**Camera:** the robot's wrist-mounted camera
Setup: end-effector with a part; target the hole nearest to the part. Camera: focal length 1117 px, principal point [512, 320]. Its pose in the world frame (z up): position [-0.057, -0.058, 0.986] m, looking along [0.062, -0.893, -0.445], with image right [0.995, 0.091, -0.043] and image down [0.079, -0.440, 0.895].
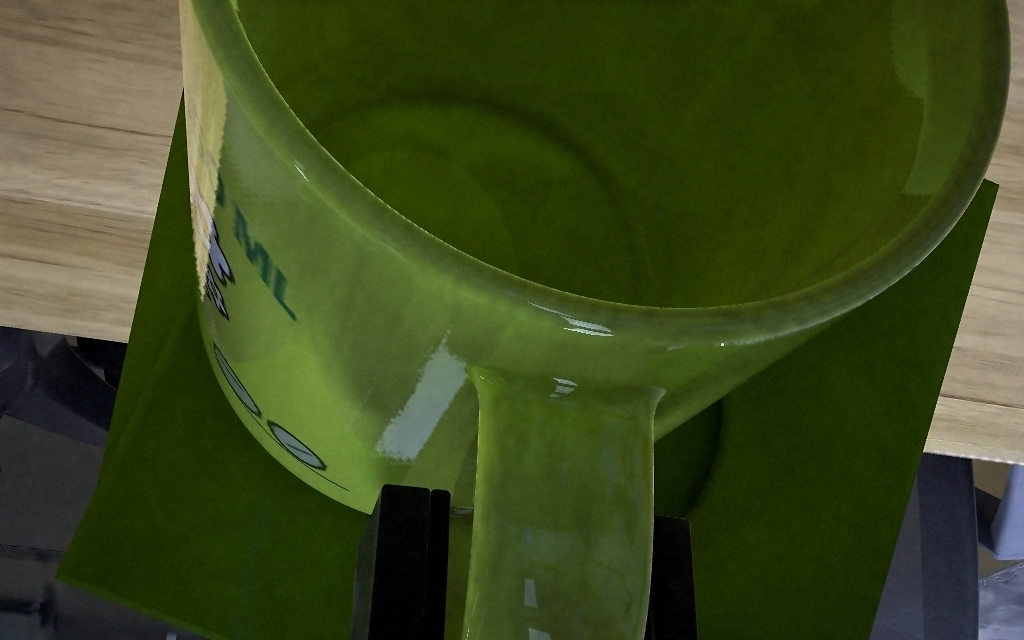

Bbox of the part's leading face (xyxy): [196, 79, 670, 527]

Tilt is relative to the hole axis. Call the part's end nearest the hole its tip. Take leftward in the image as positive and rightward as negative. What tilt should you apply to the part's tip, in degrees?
-6°

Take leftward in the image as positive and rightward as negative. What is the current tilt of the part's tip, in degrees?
6°
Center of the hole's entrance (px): [536, 380]

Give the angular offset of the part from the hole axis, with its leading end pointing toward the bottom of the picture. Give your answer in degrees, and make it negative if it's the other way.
9

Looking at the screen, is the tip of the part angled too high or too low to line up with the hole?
Too low

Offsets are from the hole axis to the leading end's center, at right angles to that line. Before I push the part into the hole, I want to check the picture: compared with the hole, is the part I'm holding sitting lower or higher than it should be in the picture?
higher

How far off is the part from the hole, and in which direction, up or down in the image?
10.9 mm up
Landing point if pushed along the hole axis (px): [431, 324]
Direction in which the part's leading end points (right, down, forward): [-0.25, 0.35, 0.91]

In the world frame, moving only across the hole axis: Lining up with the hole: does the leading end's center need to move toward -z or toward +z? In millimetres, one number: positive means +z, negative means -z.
8.8
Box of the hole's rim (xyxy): [323, 179, 739, 598]

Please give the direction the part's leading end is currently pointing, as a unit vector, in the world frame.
[-0.16, -0.98, -0.08]
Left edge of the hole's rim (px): [321, 375]
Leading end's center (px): [445, 288]
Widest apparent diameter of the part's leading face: 483 px
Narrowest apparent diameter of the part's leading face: 438 px

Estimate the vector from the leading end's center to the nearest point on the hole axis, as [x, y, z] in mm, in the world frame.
[22.1, -3.8, 8.8]

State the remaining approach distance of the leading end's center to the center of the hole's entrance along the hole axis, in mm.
Hard to tell when looking along the axis: about 20 to 44 mm. A look from the side would help.
